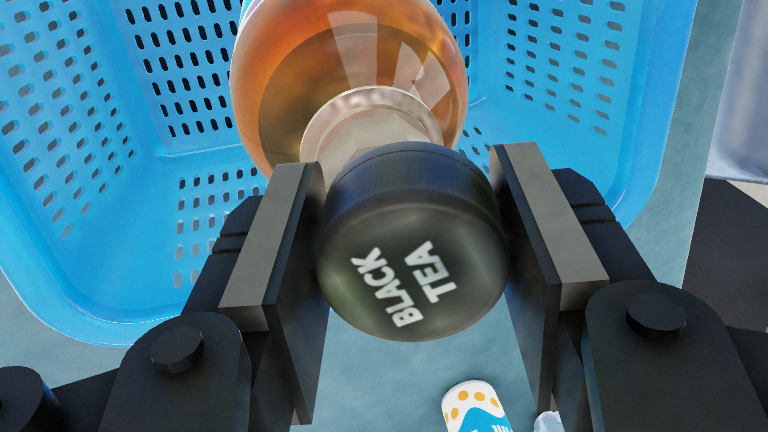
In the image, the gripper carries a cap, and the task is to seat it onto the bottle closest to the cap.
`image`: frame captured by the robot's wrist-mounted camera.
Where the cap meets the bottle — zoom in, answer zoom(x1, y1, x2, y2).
zoom(250, 30, 540, 320)
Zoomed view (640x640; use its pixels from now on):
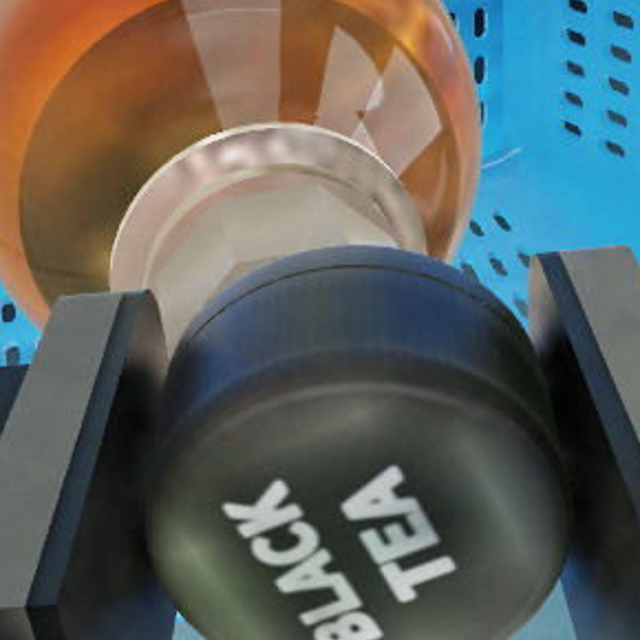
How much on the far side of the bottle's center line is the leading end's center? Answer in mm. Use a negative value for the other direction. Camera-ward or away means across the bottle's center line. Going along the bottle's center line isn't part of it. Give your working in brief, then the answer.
Leading end at x=353, y=415, bottle at x=304, y=371
Gap along the axis ≈ 11.2 mm
Pushed straight on, it lands at x=324, y=345
Its miss has a component of 16.8 px nearer to the camera
Scale that way ≈ 9.68 px/mm
Offset = 16.8 / 9.68 = 1.7 mm
Answer: -1.7
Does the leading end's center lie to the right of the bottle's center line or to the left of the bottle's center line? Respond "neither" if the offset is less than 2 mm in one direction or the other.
right
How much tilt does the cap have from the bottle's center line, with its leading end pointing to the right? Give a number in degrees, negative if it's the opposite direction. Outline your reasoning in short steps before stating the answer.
Leading end at x=353, y=415
10 mm back along its center line: x=356, y=493
If it were straight, that would be at x=384, y=490
The difference has a component of 27.5 px to the left
At about 13.93 px/mm, that's 27.5 / 13.93 = 2.0 mm
Its rear end leans asin(2.0 / 10) = 12° that way, so its leading end points to the right
Answer: 12
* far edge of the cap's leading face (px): x=404, y=553
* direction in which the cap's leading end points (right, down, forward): [0.02, -0.56, 0.83]
